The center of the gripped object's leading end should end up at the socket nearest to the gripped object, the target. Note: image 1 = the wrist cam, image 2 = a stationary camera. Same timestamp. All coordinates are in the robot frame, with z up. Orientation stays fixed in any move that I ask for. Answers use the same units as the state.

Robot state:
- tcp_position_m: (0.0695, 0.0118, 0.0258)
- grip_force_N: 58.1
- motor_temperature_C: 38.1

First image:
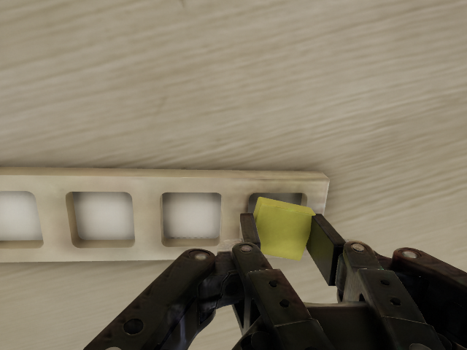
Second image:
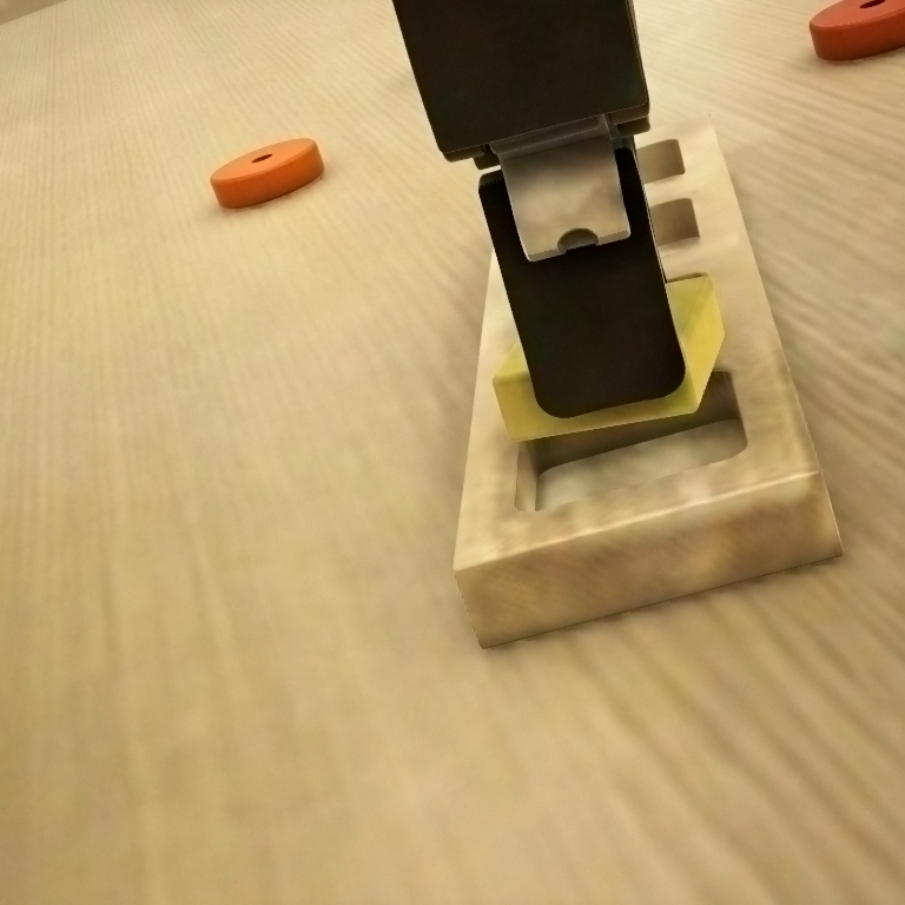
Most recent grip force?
58.1 N
